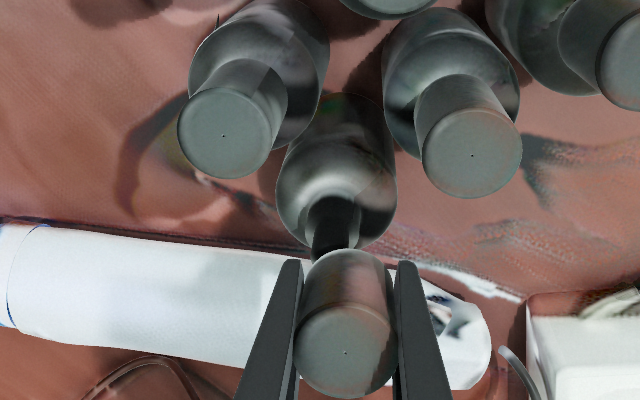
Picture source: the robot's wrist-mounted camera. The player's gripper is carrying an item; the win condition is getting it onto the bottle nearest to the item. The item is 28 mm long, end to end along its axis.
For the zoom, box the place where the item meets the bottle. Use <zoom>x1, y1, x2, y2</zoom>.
<zoom>220, 150, 470, 400</zoom>
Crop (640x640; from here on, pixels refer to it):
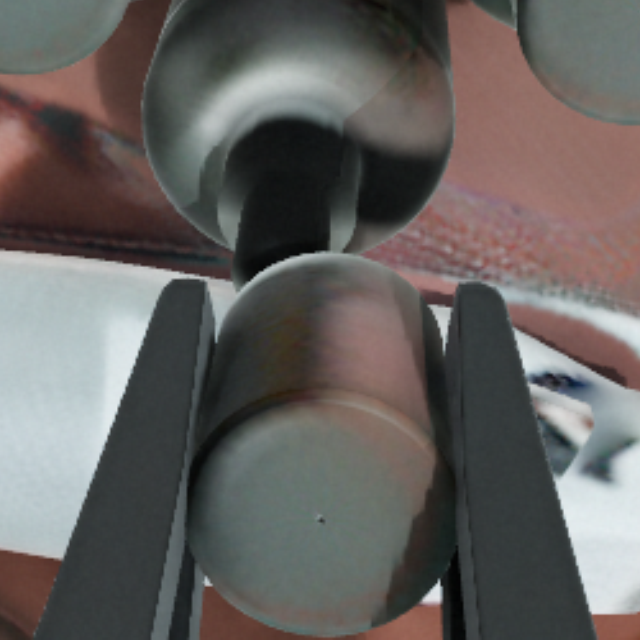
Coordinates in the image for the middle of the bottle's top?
(279,275)
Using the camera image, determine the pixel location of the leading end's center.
(330,355)
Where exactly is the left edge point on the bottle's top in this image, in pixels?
(230,270)
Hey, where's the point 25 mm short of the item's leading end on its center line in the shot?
(321,497)
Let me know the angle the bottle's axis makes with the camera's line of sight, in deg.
31°
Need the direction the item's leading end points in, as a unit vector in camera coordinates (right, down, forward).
[0.07, -0.29, 0.95]
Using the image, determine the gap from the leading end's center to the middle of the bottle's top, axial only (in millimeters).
5.5 mm
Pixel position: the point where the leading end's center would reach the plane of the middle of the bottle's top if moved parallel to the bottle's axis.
(331,322)
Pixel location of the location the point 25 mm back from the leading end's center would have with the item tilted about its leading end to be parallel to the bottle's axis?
(319,539)
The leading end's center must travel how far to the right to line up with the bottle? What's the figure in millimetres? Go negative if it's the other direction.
-5.3
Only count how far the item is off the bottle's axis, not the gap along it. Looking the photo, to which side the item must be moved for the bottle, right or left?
Left
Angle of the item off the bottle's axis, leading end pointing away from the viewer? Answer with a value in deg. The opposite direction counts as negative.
+9
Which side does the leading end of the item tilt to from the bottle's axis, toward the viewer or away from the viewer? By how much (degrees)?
Away, 9°
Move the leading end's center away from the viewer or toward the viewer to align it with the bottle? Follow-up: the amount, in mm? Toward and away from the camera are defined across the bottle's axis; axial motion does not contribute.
Toward, 4.7 mm
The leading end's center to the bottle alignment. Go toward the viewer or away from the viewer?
Toward
